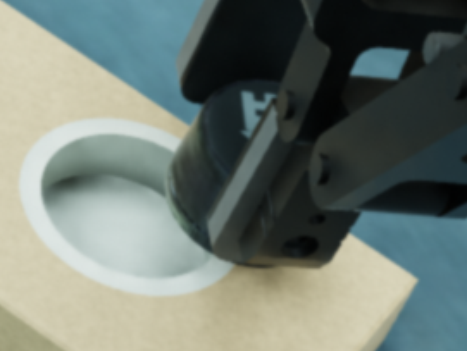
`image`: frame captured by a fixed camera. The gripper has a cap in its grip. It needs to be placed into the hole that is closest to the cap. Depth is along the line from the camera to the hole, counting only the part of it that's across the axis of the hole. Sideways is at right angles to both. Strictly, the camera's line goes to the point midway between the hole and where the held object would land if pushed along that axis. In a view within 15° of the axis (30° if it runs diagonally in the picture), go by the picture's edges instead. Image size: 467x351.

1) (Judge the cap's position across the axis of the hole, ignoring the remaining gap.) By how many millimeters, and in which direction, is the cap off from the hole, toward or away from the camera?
9.6 mm away from the camera
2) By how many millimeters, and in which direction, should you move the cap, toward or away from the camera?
9.6 mm toward the camera
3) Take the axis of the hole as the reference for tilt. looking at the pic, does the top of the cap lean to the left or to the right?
right
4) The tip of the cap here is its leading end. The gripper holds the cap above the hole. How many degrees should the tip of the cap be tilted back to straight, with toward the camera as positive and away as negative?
+4°
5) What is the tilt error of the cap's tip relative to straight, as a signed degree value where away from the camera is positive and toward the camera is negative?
+4°
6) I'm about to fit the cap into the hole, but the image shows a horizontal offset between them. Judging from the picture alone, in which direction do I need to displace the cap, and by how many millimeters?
Left, 18.1 mm.
